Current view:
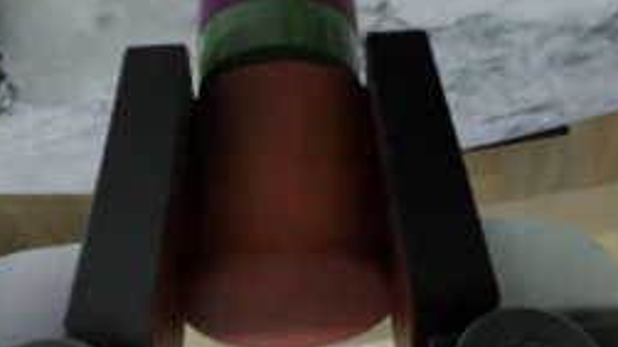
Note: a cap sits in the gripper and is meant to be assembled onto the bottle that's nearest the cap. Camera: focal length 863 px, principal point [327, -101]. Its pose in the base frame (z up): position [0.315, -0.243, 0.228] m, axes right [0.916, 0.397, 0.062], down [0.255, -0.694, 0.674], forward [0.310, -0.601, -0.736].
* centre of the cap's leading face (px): [284, 125]
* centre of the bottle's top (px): [280, 96]
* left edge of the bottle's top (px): [196, 99]
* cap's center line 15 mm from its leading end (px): [288, 241]
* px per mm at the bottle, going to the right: 8.0
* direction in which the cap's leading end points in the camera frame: [-0.07, -0.63, 0.77]
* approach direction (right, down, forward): [-0.06, -0.67, 0.74]
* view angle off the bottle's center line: 55°
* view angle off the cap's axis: 54°
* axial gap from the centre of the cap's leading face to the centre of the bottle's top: 4.3 mm
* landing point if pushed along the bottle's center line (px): [283, 95]
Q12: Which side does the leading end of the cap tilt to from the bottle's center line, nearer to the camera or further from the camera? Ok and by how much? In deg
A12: further, 3°
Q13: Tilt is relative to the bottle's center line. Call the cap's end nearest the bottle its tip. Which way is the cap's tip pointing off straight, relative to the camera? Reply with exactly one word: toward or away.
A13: away
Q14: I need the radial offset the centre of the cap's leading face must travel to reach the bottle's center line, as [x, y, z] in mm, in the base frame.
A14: [-0.3, -0.3, 0.0]
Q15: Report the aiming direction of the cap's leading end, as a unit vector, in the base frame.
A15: [0.02, -0.06, -1.00]
